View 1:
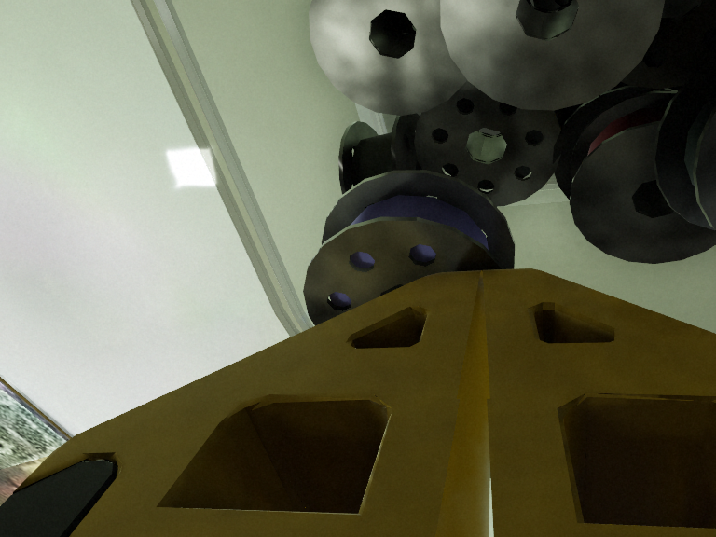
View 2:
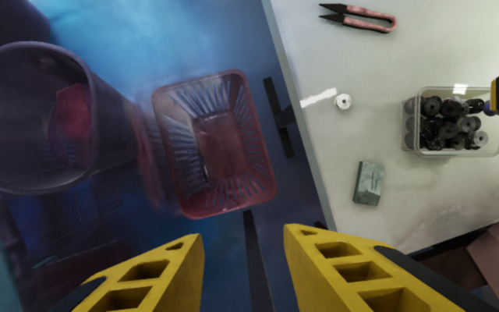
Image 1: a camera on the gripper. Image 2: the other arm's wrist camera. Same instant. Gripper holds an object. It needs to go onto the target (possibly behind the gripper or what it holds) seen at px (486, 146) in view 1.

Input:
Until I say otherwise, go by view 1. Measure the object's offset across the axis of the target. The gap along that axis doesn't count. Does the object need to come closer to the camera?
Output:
No.
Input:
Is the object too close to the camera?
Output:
Yes.
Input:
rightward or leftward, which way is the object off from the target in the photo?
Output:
leftward
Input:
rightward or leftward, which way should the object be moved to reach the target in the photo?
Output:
rightward
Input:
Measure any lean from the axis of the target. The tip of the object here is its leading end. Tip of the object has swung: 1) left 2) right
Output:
1
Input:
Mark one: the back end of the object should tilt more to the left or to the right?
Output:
left
